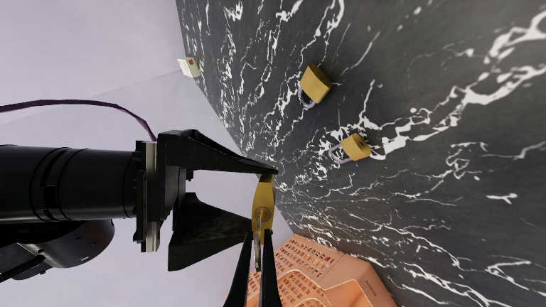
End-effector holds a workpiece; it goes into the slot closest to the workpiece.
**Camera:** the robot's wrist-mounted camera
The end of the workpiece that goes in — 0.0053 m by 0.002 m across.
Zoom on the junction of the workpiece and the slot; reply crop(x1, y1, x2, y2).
crop(210, 180, 310, 280)
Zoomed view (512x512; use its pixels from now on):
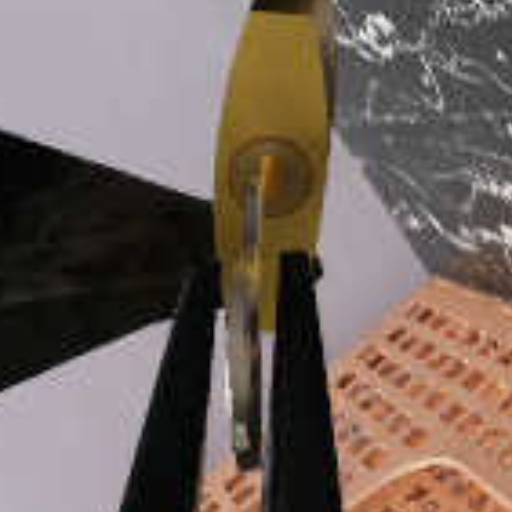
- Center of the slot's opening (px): (269, 178)
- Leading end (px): (255, 184)
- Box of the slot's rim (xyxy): [260, 155, 279, 199]
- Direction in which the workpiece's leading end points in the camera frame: [-0.04, -0.24, 0.97]
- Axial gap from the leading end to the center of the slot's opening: 3.0 mm
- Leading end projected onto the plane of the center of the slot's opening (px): (257, 174)

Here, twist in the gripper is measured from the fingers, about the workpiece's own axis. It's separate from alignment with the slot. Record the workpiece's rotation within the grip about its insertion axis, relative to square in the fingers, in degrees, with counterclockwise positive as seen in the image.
+11°

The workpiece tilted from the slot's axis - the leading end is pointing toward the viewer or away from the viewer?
Toward

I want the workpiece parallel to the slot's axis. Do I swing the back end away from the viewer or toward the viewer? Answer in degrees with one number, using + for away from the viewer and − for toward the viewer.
-5

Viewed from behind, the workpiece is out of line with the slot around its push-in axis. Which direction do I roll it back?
Clockwise

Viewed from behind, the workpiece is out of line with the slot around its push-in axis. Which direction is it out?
Counterclockwise

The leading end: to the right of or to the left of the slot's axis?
Left

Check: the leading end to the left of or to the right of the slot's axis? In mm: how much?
1.7 mm left
